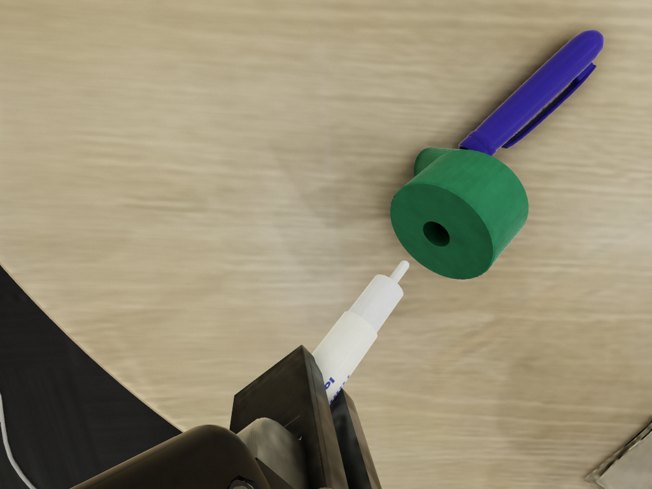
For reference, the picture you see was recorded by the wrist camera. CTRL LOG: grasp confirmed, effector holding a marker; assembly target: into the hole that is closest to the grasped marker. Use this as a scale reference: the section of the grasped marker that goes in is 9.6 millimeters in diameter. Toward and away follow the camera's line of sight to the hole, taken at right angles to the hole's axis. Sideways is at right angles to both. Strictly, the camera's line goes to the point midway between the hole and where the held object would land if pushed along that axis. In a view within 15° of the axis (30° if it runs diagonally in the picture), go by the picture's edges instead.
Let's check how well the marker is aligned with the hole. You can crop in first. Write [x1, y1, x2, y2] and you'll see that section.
[330, 160, 530, 360]
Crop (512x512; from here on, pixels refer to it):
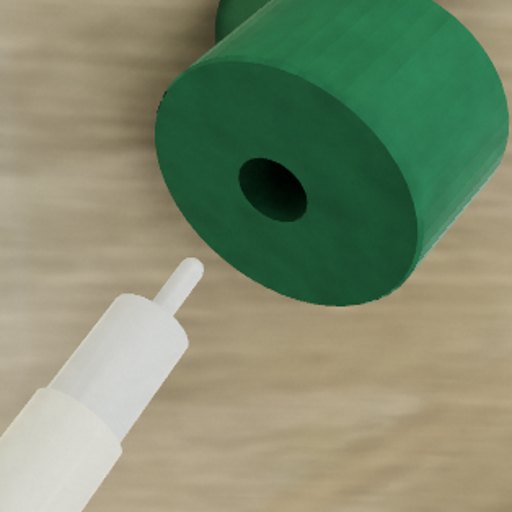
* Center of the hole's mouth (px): (271, 190)
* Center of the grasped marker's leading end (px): (197, 261)
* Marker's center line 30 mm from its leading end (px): (51, 459)
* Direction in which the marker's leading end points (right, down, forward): [0.61, -0.66, 0.43]
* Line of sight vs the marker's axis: 58°
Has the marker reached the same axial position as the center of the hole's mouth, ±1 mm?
No
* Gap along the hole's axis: 19 mm
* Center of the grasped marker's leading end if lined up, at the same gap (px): (185, 275)
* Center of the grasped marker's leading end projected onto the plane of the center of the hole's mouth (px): (285, 174)
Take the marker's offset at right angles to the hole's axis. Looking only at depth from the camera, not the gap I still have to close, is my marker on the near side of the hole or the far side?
It's on the near side.
